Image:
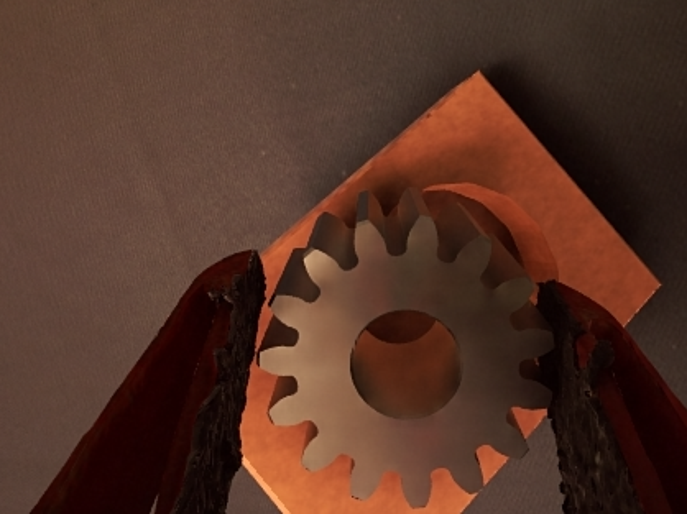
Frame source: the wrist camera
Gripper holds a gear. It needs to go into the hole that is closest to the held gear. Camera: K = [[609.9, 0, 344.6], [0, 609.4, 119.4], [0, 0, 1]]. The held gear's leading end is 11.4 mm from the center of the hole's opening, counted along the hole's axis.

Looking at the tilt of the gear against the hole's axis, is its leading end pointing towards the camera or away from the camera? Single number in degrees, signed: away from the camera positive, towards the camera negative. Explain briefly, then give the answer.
Leading end at [397, 301]
20 mm back along its center line: [404, 349]
If it were straight, that would be at [433, 313]
The difference has a component of 19.9 px towards the camera
At about 6.45 px/mm, that's 19.9 / 6.45 = 3.1 mm
Its rear end leans asin(3.1 / 20) = 9° that way, so its leading end points away from the camera
Final answer: 9
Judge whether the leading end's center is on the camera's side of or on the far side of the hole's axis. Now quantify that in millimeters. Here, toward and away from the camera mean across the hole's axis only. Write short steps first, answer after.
Leading end at [397, 301], hole at [463, 287]
Gap along the axis ≈ 11.4 mm
Pushed straight in, it lands at [382, 297]
Its miss has a component of 78.5 px towards the camera
Scale that way ≈ 4.77 px/mm
Offset = 78.5 / 4.77 = 16.5 mm
Final answer: camera's side, 16.5 mm
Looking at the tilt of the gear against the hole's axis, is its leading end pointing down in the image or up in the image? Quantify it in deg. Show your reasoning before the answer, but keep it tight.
Leading end at [397, 301]
20 mm back along its center line: [404, 349]
If it were straight, that would be at [433, 313]
The difference has a component of 42.0 px down in the image
At about 7.0 px/mm, that's 42.0 / 7.0 = 6.0 mm
Its rear end leans asin(6.0 / 20) = 17° that way, so its leading end points up in the image
Final answer: up, 17°
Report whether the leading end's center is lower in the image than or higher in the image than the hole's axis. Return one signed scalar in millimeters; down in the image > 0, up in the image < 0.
5.3
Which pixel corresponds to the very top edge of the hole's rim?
[480, 185]
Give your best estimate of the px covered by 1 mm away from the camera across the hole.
4.7
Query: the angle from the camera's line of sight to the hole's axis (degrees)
22°
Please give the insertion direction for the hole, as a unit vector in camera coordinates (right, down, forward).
[-0.19, 0.20, 0.96]
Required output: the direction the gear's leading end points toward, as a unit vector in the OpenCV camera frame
[0.04, -0.06, 1.00]
